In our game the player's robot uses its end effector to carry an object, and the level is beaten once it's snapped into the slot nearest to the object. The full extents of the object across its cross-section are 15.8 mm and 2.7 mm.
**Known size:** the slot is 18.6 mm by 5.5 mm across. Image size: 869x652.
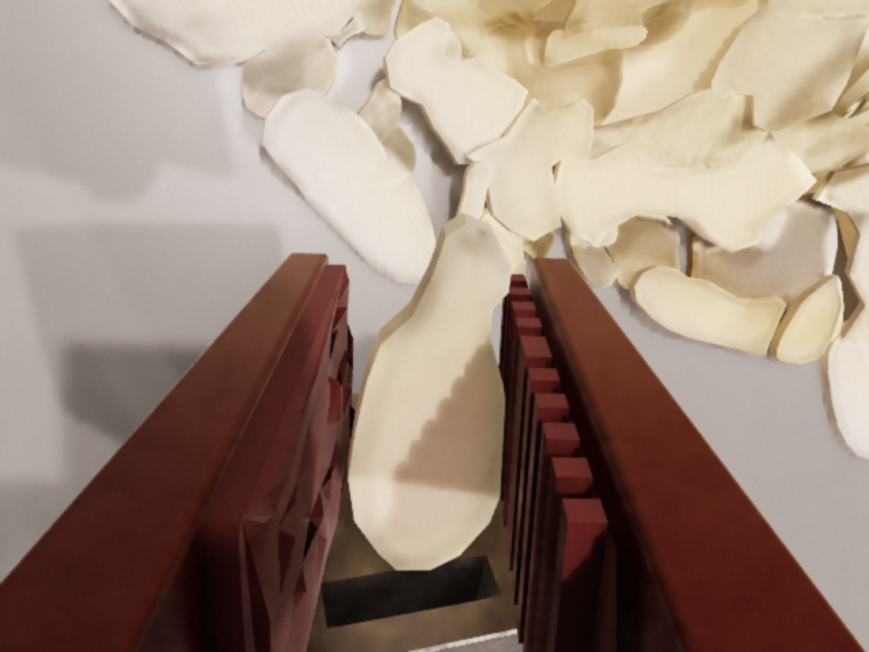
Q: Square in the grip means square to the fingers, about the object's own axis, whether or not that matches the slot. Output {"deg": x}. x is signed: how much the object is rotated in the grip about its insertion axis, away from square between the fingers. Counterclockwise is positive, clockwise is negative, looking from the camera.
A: {"deg": 14}
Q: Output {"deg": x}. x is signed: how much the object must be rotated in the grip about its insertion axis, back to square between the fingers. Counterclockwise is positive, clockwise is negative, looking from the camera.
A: {"deg": -14}
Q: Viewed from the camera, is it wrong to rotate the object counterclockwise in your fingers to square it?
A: Yes
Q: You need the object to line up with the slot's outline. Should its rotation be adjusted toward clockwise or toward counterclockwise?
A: It should be adjusted toward counterclockwise.
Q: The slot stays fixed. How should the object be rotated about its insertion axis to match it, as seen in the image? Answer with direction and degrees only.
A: counterclockwise 5 degrees
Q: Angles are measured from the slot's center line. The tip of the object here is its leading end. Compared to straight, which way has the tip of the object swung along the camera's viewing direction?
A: Toward the camera
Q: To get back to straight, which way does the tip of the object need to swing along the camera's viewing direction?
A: Away from the camera
